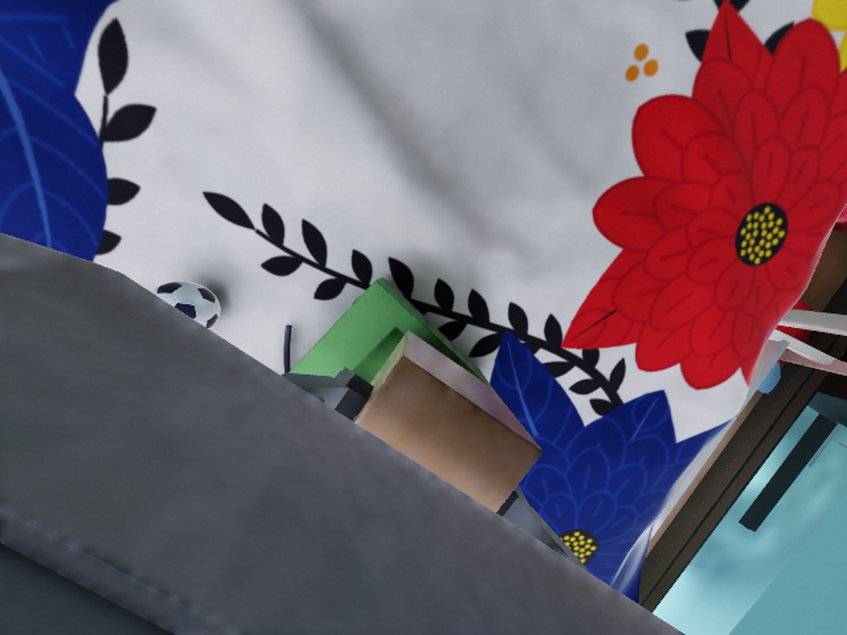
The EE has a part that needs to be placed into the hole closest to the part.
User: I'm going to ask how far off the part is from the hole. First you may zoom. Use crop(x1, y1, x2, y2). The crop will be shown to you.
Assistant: crop(260, 270, 560, 570)
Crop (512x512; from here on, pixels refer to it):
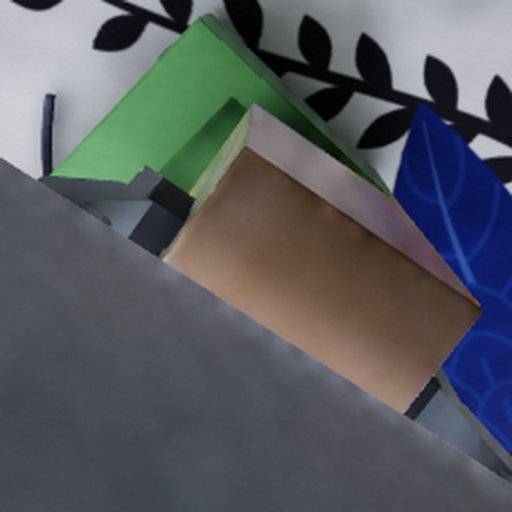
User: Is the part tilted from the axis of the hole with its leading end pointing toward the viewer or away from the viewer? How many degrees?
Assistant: away, 5 degrees
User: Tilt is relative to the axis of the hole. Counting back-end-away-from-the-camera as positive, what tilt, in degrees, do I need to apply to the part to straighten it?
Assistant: 5 degrees
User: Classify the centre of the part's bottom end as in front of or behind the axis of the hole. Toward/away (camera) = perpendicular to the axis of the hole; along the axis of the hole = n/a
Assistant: in front
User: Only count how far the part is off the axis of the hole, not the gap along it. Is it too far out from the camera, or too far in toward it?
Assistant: Too far in toward the camera, 4.1 mm.
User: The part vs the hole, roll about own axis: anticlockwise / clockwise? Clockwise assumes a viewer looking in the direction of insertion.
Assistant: anticlockwise
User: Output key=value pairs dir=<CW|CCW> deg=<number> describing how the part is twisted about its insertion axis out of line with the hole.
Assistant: dir=CCW deg=9
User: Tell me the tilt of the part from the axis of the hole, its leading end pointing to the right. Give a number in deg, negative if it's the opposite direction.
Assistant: 1
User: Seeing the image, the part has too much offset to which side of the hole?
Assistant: The right
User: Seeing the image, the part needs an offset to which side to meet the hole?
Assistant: The left
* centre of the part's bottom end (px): (275, 224)
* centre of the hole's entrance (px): (235, 215)
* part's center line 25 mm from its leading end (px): (276, 263)
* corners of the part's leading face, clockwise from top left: (253, 101), (398, 203), (295, 340), (150, 246)
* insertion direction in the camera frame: [-0.05, -0.19, 0.98]
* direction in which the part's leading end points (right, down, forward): [-0.03, -0.10, 1.00]
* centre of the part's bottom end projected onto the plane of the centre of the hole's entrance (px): (273, 204)
